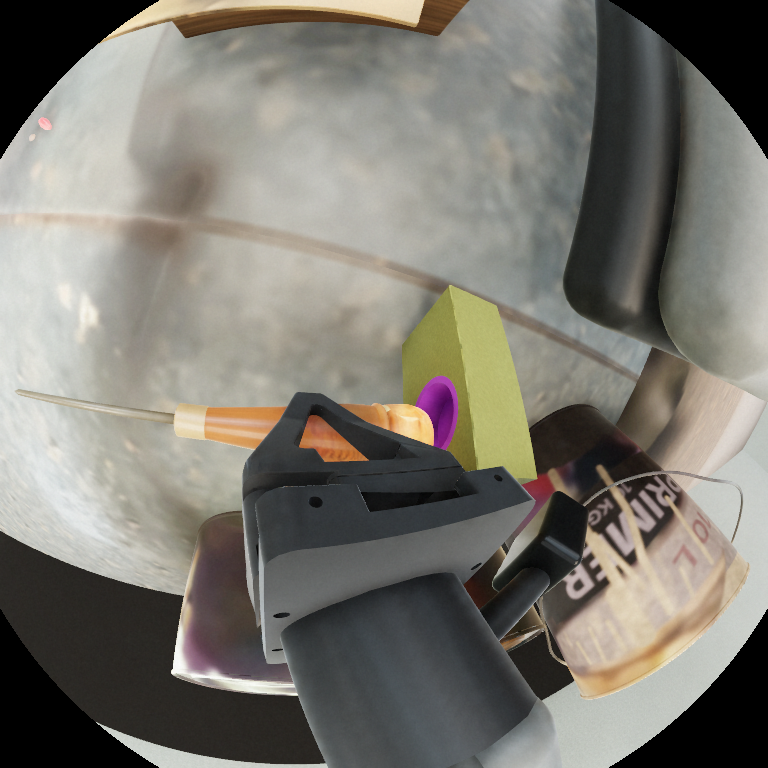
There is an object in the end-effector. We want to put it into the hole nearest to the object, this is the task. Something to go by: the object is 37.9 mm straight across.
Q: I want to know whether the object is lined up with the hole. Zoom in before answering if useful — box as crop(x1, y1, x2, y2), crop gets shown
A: crop(130, 170, 520, 560)
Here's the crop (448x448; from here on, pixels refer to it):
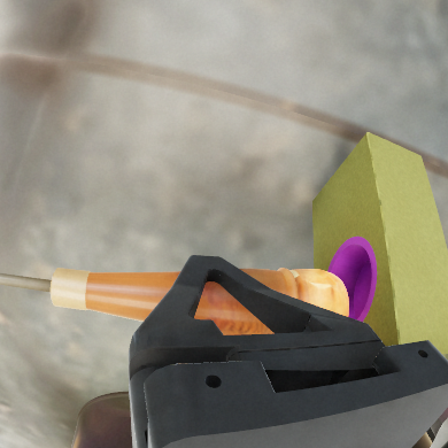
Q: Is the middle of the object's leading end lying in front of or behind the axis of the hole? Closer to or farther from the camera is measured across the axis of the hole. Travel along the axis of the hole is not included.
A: behind
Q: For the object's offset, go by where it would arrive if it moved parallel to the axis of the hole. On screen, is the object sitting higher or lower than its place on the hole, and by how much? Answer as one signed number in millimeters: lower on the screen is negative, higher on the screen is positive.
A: -12.2 mm
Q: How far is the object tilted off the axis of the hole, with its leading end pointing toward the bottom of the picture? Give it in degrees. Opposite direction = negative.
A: -7
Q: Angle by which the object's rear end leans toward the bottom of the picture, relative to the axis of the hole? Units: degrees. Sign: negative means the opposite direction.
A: 7
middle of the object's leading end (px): (334,309)
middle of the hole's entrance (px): (346,285)
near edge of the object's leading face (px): (351,313)
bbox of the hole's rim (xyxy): [326, 244, 371, 328]
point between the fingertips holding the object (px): (199,288)
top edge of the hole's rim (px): (354,243)
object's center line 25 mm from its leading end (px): (286,307)
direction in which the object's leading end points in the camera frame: [0.92, 0.11, 0.37]
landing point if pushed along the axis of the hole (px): (336,309)
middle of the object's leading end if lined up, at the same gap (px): (344,285)
